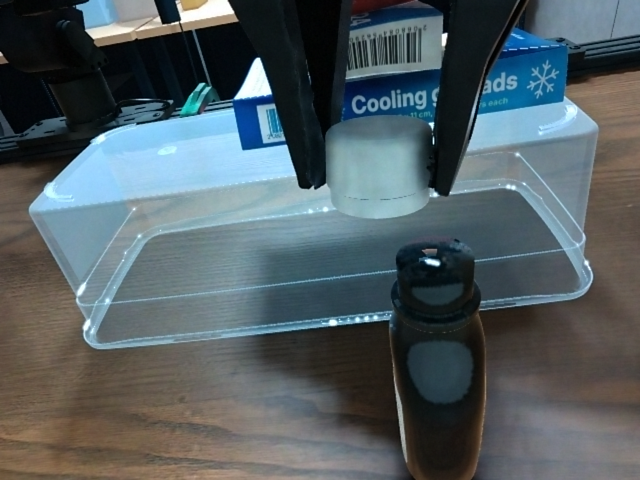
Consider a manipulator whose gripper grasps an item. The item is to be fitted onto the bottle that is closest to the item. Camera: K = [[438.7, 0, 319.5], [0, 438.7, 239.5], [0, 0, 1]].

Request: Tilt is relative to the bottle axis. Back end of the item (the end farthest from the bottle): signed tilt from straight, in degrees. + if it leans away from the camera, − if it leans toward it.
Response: 9°

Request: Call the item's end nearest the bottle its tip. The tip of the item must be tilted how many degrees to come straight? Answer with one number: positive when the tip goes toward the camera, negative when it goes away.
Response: -9°

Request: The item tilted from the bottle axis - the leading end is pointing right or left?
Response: left

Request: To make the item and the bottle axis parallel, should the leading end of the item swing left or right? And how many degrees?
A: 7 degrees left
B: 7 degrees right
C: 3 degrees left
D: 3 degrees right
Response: D

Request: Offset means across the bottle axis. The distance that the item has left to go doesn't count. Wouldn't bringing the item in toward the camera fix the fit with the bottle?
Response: Yes

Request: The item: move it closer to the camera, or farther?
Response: Closer

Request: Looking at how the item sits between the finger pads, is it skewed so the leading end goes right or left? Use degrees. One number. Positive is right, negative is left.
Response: 1

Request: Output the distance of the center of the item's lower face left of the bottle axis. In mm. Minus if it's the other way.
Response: 15.5

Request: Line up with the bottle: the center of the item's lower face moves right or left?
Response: right

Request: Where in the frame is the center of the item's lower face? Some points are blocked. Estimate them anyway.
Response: (379, 198)

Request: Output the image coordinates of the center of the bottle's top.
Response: (434, 258)

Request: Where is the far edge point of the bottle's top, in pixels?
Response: (431, 234)

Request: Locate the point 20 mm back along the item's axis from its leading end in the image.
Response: (377, 131)

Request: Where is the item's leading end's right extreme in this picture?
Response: (429, 197)

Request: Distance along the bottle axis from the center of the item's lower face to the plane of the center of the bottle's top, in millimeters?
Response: 22.0 mm

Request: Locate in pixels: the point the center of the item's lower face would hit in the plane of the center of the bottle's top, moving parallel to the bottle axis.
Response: (385, 255)

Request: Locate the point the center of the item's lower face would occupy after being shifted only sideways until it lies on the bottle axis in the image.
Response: (433, 198)
